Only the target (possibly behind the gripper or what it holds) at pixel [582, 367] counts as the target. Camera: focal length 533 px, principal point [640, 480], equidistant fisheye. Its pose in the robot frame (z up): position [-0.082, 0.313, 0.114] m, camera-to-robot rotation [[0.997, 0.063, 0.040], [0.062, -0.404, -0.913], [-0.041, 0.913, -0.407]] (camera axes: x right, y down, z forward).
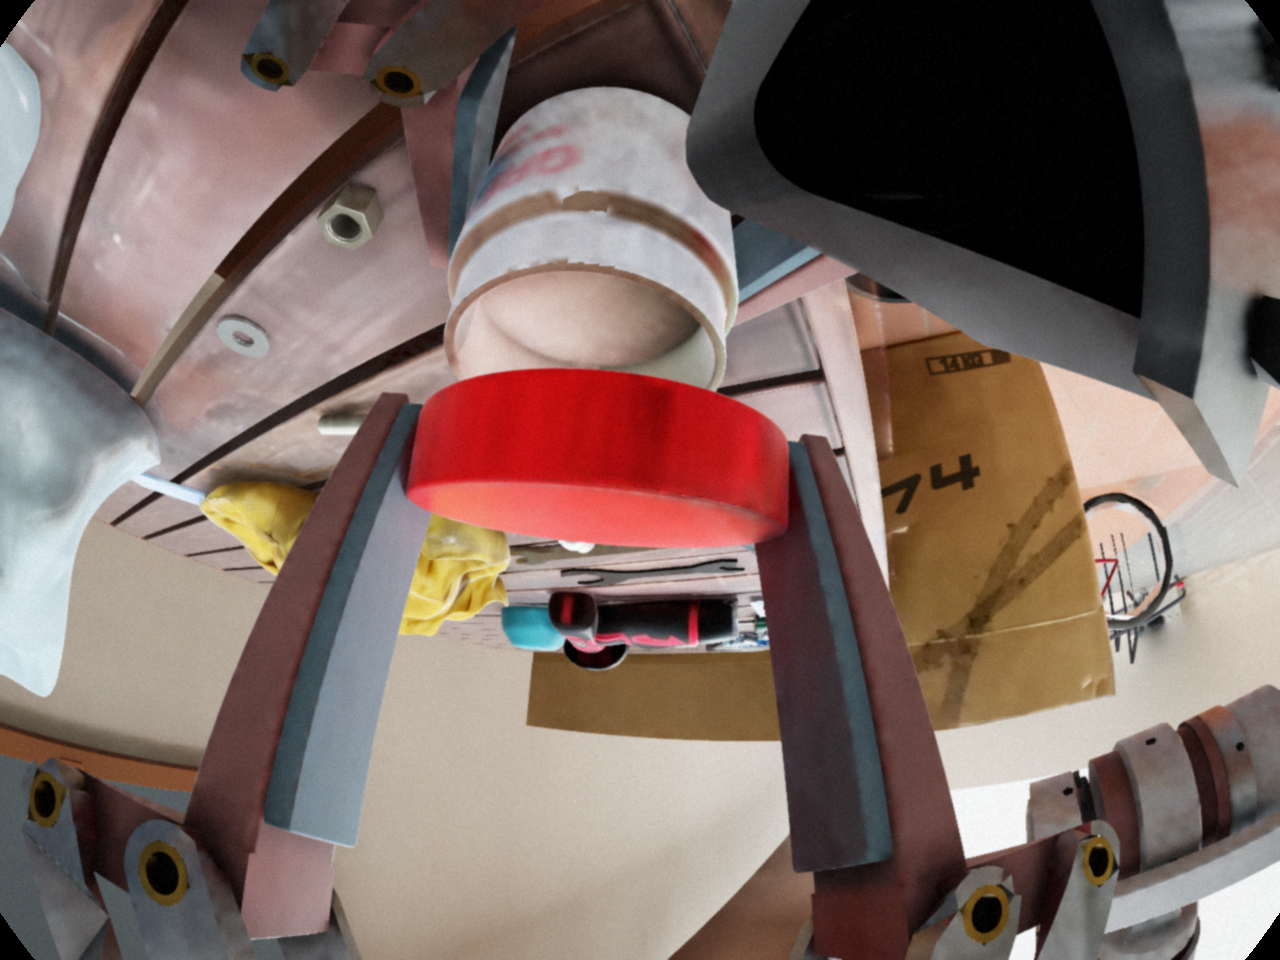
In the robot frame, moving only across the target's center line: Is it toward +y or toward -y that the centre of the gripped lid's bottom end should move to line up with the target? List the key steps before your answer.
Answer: Move to the right ≈ -4.6 mm, along [1.00, -0.07, 0.00]
Move further from the camera ≈ 5.5 mm, along [-0.07, -1.00, 0.00]
y: -4.6 × -0.07 + 5.5 × -1.0 = -5.2 mm
=> -y
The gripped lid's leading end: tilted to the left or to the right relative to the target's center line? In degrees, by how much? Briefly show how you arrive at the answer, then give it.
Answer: Leading end at [603, 444]
10 mm back along its center line: [597, 508]
If it were straight, that would be at [598, 505]
The difference has a component of 0.5 px to the left
At about 6.77 px/mm, that's 0.5 / 6.77 = 0.1 mm
Its back end leans asin(0.1 / 10) = 1° that way, so its leading end points to the right
=> Right, 1°
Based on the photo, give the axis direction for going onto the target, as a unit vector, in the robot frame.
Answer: [0.00, 0.00, -1.00]
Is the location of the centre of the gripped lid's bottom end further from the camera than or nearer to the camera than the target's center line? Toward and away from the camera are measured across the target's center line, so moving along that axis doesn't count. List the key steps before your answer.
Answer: Leading end at [603, 444], target at [582, 367]
Gap along the axis ≈ 17.9 mm
Pushed straight on, it lands at [611, 352]
Its miss has a component of 18.7 px nearer to the camera
Scale that way ≈ 3.39 px/mm
Offset = 18.7 / 3.39 = 5.5 mm
=> Nearer
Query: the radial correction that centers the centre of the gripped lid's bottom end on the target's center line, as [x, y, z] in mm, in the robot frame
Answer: [-5.0, -5.2, 0.0]
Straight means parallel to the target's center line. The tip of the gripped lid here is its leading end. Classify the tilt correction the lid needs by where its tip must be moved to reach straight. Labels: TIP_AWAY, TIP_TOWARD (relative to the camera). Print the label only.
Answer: TIP_AWAY
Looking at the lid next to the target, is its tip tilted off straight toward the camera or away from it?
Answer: Its tip is tilted off toward the camera.
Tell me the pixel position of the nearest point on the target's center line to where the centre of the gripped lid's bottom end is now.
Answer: [572, 457]
